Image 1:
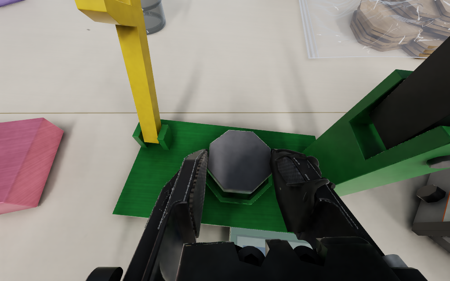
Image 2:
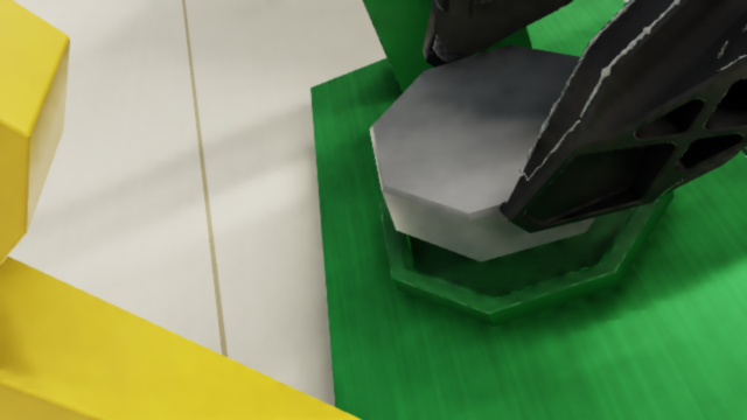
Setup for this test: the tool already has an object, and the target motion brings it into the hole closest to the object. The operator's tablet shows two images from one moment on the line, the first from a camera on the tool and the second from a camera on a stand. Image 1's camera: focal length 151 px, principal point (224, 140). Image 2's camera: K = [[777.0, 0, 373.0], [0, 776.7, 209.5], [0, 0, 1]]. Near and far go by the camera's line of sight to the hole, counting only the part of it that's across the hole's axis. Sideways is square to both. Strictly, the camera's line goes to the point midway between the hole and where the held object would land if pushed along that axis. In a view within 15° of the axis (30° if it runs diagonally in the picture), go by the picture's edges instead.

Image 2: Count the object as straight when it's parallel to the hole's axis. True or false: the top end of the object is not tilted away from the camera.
True
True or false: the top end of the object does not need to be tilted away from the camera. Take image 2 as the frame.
False
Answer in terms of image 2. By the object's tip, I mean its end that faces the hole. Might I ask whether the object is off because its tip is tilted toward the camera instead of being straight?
No
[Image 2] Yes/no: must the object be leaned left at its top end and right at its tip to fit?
yes
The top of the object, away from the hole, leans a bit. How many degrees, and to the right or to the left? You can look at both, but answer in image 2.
5° to the right
